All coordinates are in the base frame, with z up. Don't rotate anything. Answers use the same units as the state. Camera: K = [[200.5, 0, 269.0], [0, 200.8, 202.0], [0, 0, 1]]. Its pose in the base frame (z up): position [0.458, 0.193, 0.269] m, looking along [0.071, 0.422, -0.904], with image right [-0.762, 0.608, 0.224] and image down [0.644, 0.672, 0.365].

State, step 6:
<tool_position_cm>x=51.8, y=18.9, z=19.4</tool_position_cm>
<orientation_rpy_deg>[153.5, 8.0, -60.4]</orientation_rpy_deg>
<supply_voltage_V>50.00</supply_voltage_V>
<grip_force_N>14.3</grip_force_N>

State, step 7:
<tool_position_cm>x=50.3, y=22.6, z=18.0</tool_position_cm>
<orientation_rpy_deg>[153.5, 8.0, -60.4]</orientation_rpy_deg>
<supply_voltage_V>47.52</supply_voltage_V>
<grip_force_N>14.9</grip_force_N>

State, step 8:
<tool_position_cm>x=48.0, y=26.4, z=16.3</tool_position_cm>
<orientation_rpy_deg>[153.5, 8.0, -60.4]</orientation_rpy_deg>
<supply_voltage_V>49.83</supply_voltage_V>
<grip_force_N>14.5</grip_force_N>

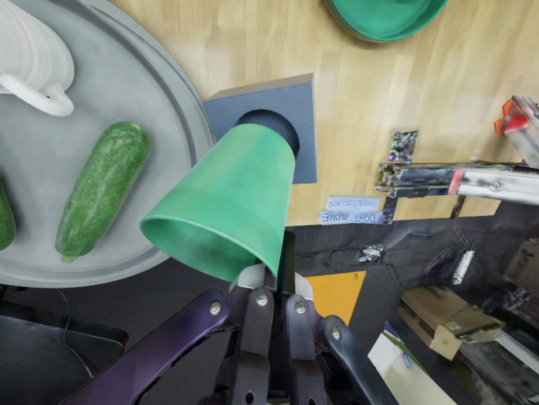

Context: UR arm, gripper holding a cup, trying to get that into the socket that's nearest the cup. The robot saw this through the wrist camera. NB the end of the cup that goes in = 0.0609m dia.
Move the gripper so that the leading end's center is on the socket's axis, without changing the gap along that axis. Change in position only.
x=0.4, y=0.2, z=-0.2
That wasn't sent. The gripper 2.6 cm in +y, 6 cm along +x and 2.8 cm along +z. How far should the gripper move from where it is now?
x=6.0, y=2.6, z=2.8
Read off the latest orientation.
[153.5, 8.0, -60.4]
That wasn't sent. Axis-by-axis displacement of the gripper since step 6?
x=-3.8, y=7.5, z=-3.1
